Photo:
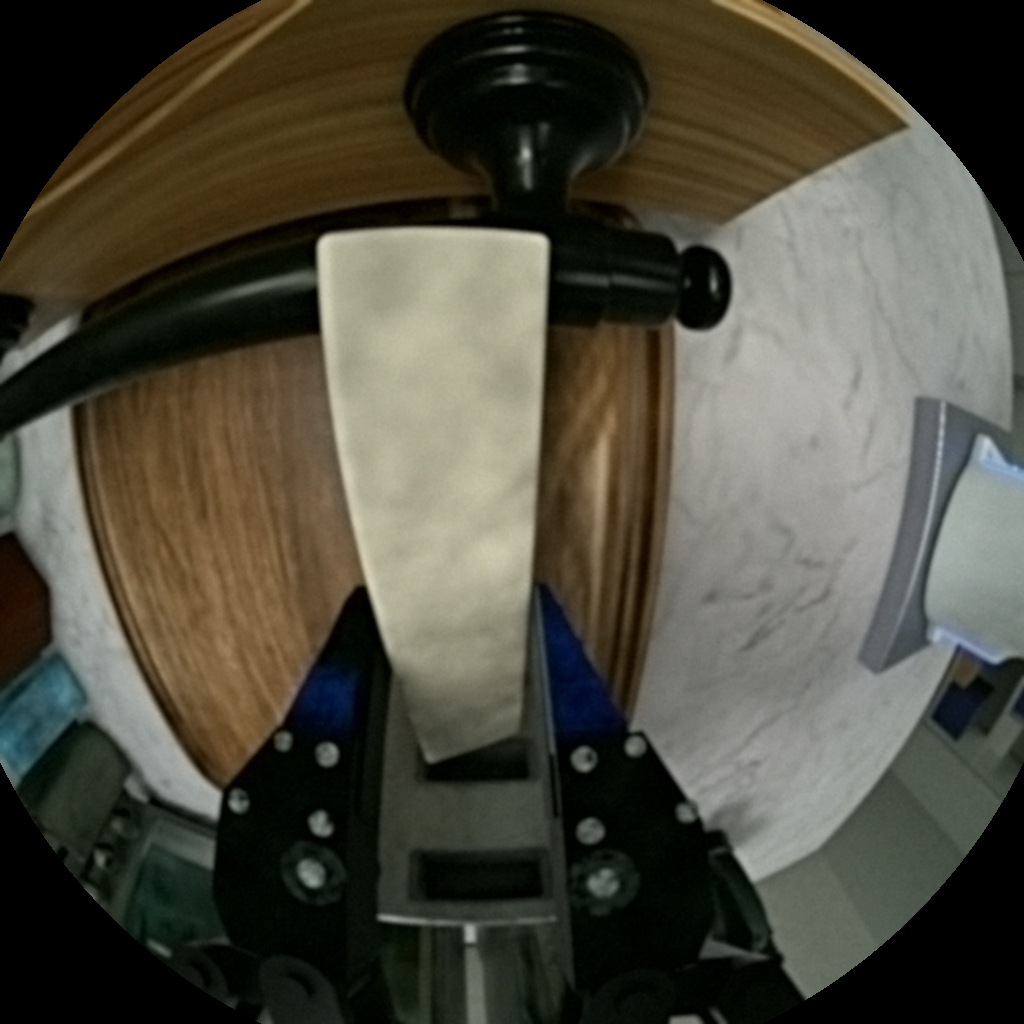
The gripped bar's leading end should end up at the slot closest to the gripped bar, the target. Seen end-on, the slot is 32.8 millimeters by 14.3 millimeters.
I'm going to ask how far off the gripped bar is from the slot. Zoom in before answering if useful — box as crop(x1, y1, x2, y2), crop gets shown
crop(240, 470, 690, 920)
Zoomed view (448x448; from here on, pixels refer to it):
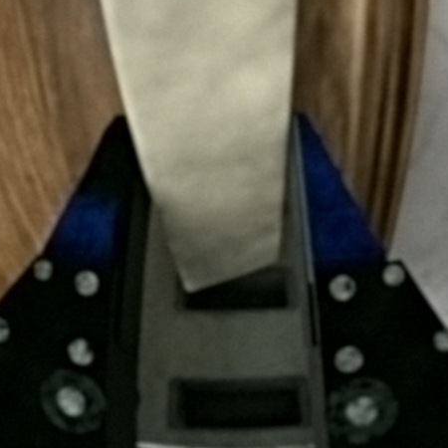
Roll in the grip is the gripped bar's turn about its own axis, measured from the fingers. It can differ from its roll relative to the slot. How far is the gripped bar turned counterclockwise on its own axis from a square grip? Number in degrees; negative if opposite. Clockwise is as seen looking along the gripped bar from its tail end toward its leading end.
+22.3
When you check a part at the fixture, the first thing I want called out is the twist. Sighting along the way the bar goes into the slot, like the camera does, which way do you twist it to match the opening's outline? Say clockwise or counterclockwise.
clockwise
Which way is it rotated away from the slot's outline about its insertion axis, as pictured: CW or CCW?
CCW
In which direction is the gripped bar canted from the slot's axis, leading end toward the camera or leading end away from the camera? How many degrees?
Away, 4.2 degrees
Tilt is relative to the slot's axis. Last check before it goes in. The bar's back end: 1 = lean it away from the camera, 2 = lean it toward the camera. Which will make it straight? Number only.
1
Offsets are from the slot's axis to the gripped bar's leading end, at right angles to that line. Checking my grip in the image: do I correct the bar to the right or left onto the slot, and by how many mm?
Right, 1 mm
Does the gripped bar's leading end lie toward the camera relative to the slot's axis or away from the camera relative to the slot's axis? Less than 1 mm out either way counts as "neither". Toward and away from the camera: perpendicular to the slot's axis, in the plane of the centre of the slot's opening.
Away
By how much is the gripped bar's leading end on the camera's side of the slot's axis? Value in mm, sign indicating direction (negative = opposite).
-6
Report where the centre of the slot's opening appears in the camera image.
(235, 290)
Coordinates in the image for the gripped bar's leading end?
(227, 263)
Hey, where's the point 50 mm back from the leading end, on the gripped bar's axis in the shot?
(214, 161)
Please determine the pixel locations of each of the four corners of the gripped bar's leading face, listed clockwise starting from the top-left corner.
(176, 263), (264, 234), (279, 261), (188, 293)
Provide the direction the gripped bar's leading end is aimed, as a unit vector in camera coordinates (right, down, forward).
[-0.02, 0.85, 0.52]
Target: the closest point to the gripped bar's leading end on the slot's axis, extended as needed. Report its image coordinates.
(233, 280)
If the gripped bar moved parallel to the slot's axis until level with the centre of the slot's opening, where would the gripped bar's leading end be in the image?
(229, 273)
